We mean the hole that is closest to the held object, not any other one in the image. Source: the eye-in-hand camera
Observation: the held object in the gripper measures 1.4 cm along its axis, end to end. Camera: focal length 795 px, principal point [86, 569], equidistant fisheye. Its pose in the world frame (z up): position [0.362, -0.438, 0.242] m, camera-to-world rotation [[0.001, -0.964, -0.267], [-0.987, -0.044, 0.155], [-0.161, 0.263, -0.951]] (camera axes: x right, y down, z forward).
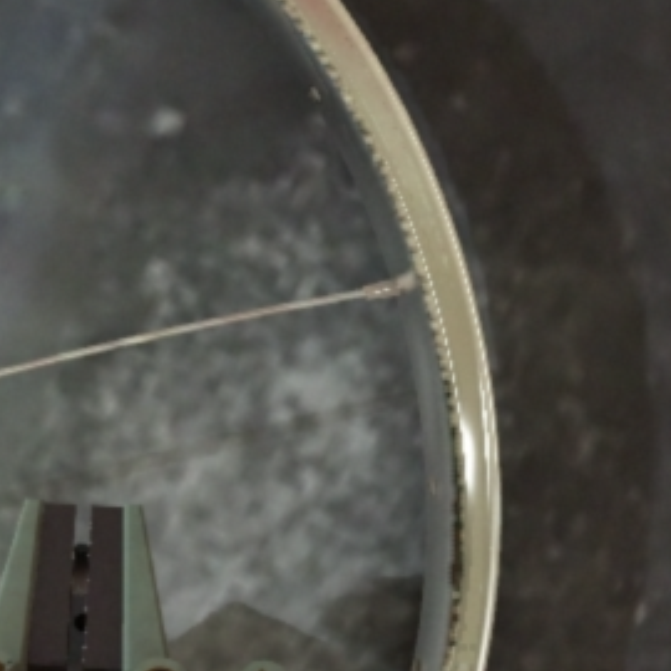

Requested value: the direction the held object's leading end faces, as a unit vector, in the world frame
[-0.91, 0.12, -0.40]
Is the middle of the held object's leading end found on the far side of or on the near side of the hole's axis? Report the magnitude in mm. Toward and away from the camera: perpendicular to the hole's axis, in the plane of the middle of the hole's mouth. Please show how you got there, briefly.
Leading end at [79, 588], hole at [86, 623]
Gap along the axis ≈ 7.9 mm
Pushed straight in, it lands at [77, 611]
Its miss has a component of 10.9 px to the far side
Scale that way ≈ 2.67 px/mm
Offset = 10.9 / 2.67 = 4.1 mm
So: 4.1 mm to the far side
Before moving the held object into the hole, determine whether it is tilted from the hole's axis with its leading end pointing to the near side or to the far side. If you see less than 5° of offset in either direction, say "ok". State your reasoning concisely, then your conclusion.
Leading end at [79, 588]
10 mm back along its center line: [81, 558]
If it were straight, that would be at [82, 559]
The difference has a component of 0.2 px to the far side
At about 2.6 px/mm, that's 0.2 / 2.6 = 0.1 mm
Its rear end leans asin(0.1 / 10) = 1° that way, so its leading end points to the near side
So: ok
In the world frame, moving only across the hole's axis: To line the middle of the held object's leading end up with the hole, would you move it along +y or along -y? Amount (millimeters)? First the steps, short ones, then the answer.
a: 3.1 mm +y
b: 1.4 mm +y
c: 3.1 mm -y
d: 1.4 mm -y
Move right ≈ 2.8 mm, along [-0.09, -0.99, -0.13]
Move to the far side ≈ -4.1 mm, along [0.42, 0.08, -0.90]
y: 2.8 × -0.99 + -4.1 × 0.08 = -3.1 mm
So: c
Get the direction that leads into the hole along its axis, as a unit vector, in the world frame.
[-0.90, 0.14, -0.41]
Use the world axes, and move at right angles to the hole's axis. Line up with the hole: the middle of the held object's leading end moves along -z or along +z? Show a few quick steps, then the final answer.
Move right ≈ 2.8 mm, along [-0.09, -0.99, -0.13]
Move to the far side ≈ -4.1 mm, along [0.42, 0.08, -0.90]
z: 2.8 × -0.13 + -4.1 × -0.9 = 3.3 mm
So: +z
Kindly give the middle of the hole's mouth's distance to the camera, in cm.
20.6 cm
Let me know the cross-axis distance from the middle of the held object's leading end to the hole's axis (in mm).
4.9
